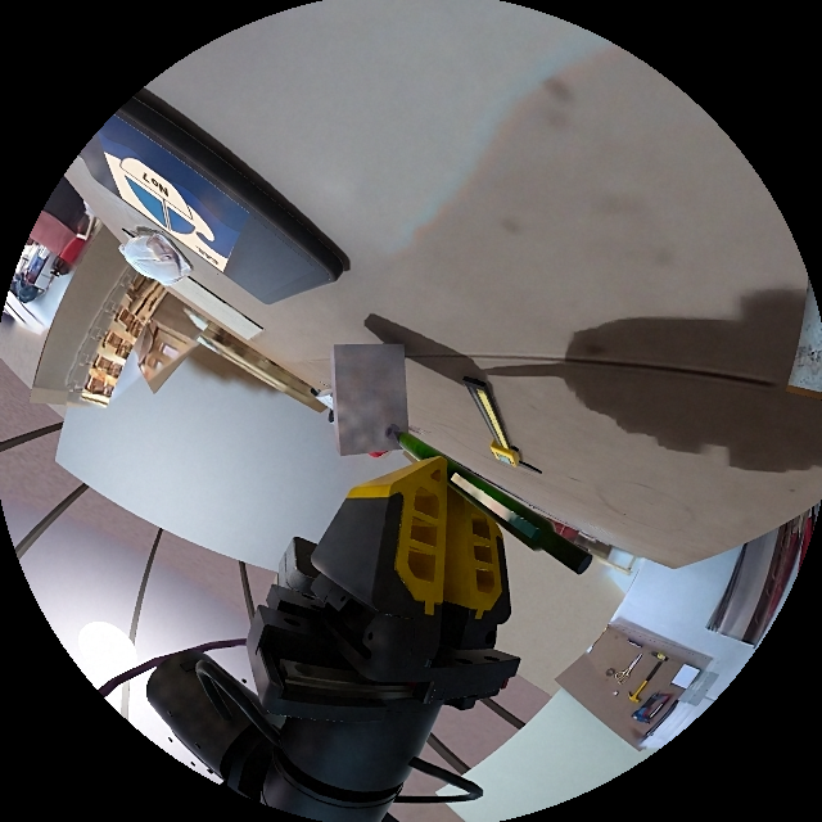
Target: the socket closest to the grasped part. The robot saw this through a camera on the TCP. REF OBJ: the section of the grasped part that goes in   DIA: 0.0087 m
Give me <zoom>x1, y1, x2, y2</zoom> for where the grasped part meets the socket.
<zoom>340, 360, 470, 490</zoom>
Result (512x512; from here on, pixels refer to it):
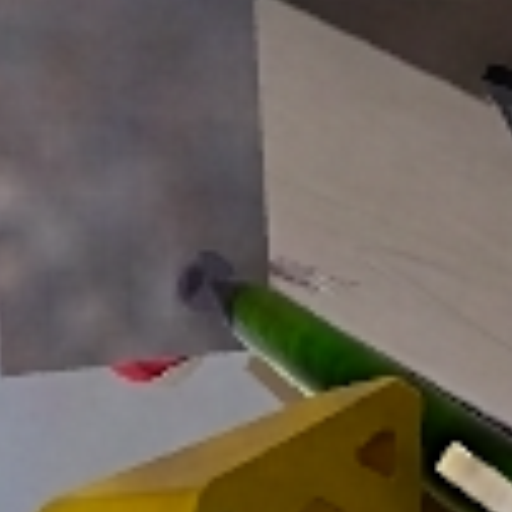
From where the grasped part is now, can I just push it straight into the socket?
No. Tilt the grasped part's tail end 6.8 degrees toward the top of the picture and 2.8 degrees nearer to the camera, pivoting on its leading end. Then guide it straight in.
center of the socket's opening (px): [205, 282]
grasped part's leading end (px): [215, 283]
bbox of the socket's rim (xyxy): [175, 251, 235, 313]
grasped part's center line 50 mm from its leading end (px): [336, 370]
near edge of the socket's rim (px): [176, 272]
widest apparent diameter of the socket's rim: 63 px
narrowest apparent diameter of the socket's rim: 59 px
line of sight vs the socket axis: 18.1 degrees
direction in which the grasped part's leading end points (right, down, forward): [-0.36, -0.16, 0.92]
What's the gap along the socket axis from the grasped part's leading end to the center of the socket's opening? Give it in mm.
Unclear at this size: roughly 0 to 9 mm. A closer look would help.
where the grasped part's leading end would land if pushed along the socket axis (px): [206, 280]
